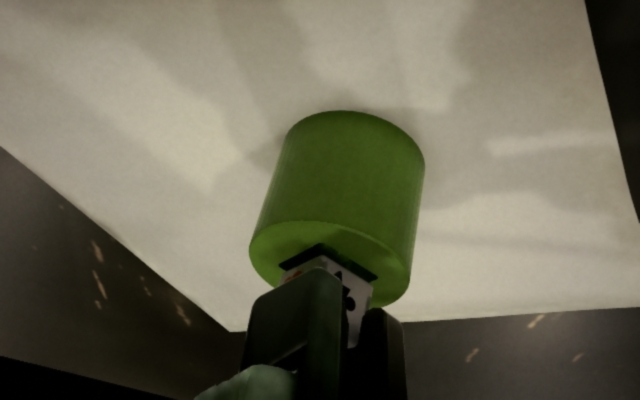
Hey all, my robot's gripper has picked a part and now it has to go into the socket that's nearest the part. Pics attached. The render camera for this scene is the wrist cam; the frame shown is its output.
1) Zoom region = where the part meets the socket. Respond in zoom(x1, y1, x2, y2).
zoom(240, 170, 440, 370)
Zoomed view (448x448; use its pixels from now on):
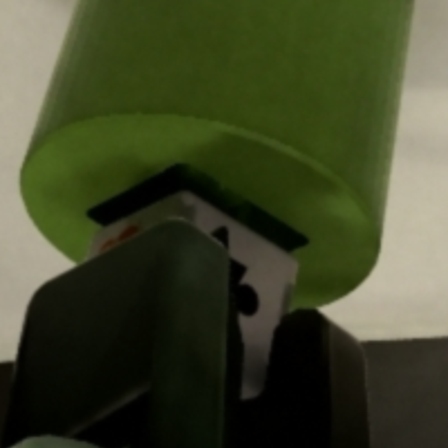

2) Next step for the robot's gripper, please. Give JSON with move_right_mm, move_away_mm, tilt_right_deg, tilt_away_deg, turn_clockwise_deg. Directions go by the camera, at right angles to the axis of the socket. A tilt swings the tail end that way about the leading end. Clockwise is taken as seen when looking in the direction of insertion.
{"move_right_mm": -0.4, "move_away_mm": 0.1, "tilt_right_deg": 1, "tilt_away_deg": -1, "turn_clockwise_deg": 0}

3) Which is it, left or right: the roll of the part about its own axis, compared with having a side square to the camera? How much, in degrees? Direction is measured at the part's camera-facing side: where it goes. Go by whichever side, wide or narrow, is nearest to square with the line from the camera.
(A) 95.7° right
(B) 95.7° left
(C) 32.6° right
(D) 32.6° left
C

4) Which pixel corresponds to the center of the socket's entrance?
(195, 227)

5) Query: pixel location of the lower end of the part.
(195, 242)

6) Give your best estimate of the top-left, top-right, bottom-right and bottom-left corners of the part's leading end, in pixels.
(90, 229), (185, 183), (304, 257), (204, 295)

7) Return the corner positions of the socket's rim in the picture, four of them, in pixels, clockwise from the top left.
(80, 213), (183, 160), (314, 241), (205, 286)

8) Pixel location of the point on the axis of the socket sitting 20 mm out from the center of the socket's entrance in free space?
(153, 409)

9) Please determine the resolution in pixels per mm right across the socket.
9.8

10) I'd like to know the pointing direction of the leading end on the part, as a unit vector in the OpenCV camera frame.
[0.21, -0.79, 0.58]

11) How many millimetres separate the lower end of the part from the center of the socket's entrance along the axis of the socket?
1.8 mm

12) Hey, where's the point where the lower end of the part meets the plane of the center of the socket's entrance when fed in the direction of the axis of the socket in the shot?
(199, 228)

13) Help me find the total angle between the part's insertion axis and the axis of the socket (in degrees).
0.8°
